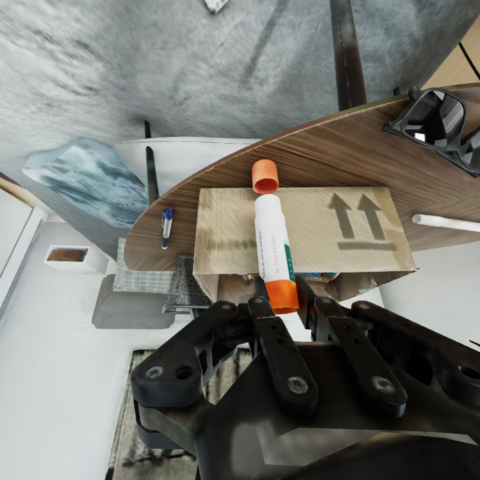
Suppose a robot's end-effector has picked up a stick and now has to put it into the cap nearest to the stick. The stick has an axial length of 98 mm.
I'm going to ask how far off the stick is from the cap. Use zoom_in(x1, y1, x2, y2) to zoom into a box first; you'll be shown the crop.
zoom_in(170, 150, 350, 330)
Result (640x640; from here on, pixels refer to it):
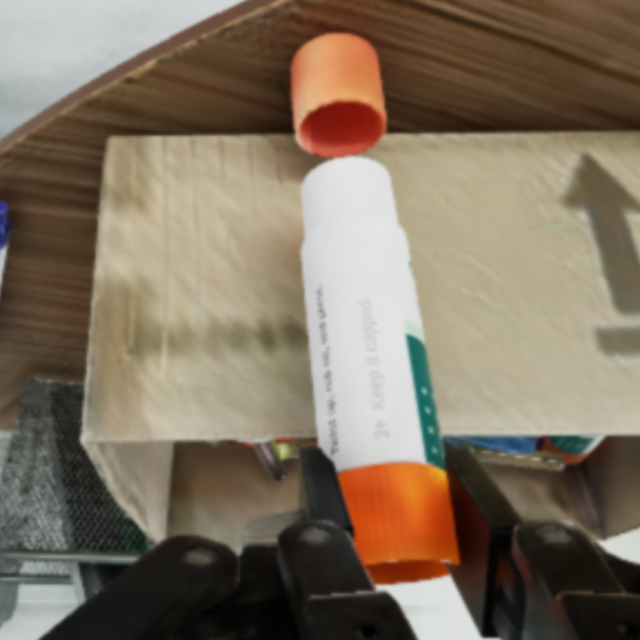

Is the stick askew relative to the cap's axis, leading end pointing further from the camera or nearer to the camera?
further

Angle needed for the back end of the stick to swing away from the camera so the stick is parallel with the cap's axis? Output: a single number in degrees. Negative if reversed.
4

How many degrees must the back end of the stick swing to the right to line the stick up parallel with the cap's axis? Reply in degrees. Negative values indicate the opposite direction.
-1

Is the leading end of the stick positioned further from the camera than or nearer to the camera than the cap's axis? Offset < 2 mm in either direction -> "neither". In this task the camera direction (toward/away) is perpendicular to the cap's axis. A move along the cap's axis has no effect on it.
nearer

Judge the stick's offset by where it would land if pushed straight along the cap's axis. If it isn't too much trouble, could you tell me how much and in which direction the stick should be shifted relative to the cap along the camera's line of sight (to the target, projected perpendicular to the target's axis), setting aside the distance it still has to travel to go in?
7.4 mm away from the camera
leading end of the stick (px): [345, 186]
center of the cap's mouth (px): [340, 130]
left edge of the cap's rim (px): [298, 135]
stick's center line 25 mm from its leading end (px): [356, 266]
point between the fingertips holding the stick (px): [381, 489]
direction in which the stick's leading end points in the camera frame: [-0.04, -0.87, 0.49]
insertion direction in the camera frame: [-0.03, -0.90, 0.43]

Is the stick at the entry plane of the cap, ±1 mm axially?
no
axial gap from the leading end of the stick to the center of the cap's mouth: 24.7 mm
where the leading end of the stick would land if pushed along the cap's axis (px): [338, 113]
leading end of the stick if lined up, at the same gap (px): [347, 202]
